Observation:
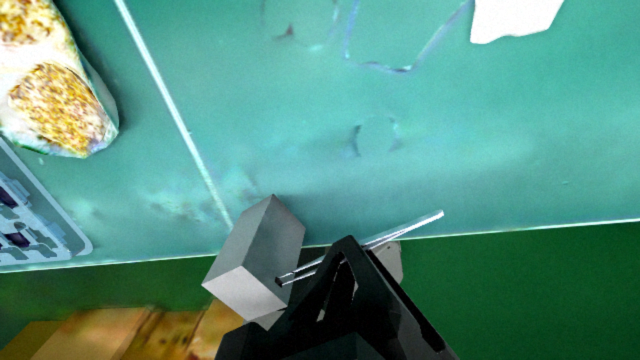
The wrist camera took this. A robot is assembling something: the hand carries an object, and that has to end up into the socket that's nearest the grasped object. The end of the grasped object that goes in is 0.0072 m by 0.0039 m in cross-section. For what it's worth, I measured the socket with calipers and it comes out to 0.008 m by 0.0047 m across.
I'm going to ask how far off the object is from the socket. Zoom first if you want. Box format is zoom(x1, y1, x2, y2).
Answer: zoom(240, 220, 340, 320)
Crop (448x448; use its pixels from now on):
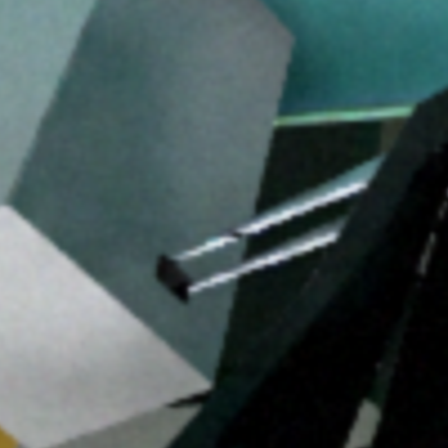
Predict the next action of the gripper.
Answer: Roll the object 19 degrees counterclockwise, as seen from its rear end. Shift the object 2 mm away from the camera. Then push it straight in.
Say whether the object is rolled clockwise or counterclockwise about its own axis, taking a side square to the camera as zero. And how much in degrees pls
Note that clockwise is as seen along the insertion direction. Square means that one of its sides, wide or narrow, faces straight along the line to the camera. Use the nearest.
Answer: Hard to tell from this view: probably between 5 degrees counterclockwise and 40 degrees counterclockwise. A closer look or another angle would help.
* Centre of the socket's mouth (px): (173, 278)
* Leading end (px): (180, 275)
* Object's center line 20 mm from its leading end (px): (283, 231)
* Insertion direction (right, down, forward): [-0.80, 0.45, 0.39]
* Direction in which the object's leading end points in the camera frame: [-0.81, 0.46, 0.37]
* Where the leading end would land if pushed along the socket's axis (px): (166, 281)
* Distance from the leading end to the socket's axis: 2 mm
